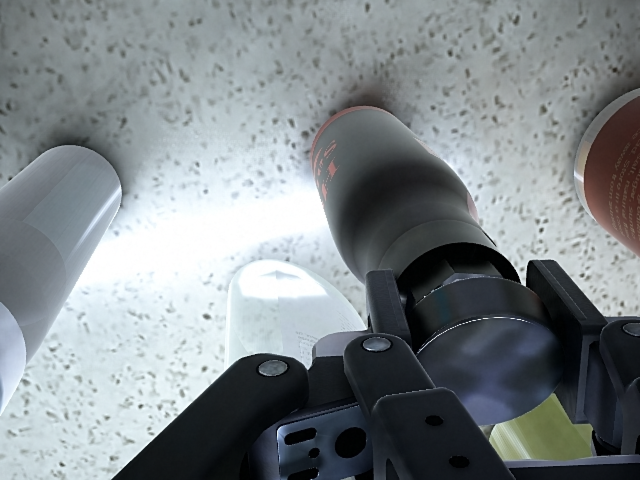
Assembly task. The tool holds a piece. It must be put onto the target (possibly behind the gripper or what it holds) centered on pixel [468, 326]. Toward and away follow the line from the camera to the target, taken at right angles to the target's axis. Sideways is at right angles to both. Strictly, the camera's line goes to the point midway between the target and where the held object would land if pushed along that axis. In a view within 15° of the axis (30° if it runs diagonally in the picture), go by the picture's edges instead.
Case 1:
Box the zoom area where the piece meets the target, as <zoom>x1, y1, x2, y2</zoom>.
<zoom>390, 230, 630, 470</zoom>
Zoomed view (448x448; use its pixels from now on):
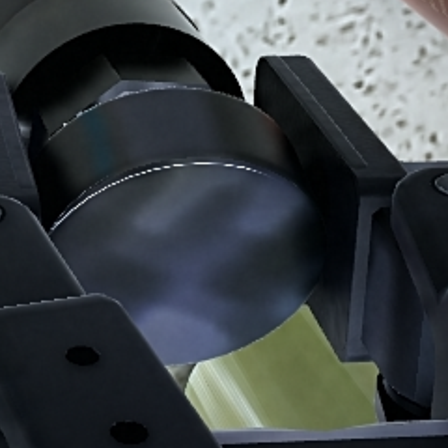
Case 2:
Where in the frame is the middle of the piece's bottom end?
[156, 193]
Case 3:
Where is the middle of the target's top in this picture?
[146, 179]
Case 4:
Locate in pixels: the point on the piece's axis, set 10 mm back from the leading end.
[175, 254]
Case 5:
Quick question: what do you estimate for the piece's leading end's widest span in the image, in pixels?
282
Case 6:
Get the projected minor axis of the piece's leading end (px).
203
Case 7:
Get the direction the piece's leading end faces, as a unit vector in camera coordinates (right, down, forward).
[-0.02, -0.57, 0.82]
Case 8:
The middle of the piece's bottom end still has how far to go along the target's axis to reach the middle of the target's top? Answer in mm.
4 mm
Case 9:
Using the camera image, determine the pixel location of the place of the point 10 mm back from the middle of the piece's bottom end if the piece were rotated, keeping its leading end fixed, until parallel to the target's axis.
[184, 236]
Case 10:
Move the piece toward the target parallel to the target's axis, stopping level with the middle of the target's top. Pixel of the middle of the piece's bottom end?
[146, 177]
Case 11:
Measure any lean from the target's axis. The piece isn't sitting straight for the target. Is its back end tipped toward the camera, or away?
Away
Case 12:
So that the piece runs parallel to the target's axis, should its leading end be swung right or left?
left
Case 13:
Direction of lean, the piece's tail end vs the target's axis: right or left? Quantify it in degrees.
11° left
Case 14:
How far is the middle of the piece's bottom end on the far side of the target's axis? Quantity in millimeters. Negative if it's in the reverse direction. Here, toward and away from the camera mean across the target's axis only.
0
